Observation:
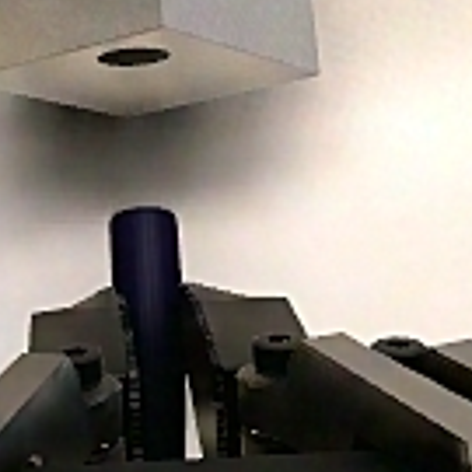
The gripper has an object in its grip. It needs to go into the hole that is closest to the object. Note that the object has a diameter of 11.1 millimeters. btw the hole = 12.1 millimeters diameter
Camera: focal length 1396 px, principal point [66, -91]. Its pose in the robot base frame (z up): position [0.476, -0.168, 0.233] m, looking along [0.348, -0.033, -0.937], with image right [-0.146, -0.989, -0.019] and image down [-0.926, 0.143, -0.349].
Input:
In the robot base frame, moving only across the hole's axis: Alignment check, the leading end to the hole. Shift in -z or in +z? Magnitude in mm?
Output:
Unclear from this view: probably between 0.0 mm and 11.0 mm +z. I'd look again from closer, or from another side.
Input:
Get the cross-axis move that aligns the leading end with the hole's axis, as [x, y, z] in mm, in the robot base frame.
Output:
[0.0, -0.2, 3.1]
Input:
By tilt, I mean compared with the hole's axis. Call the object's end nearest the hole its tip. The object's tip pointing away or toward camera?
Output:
away
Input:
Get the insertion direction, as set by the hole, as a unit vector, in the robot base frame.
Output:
[1.00, -0.10, 0.00]
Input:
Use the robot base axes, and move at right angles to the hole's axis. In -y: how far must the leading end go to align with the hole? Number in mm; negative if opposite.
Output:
0.2
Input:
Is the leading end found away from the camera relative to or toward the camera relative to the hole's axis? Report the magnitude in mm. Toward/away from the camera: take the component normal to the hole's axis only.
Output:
Can't tell exactly from this view: somewhere between 0.0 mm and 10.0 mm away. A closer look or another angle would help.
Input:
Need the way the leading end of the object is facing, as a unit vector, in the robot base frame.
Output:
[0.98, -0.11, -0.15]
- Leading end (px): [142, 216]
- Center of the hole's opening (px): [133, 57]
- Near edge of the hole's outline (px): [133, 47]
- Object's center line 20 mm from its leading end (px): [150, 343]
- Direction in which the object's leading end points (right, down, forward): [-0.04, -0.87, 0.49]
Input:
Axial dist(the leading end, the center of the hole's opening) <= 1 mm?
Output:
No
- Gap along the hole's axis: 25.5 mm
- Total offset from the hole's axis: 3.1 mm
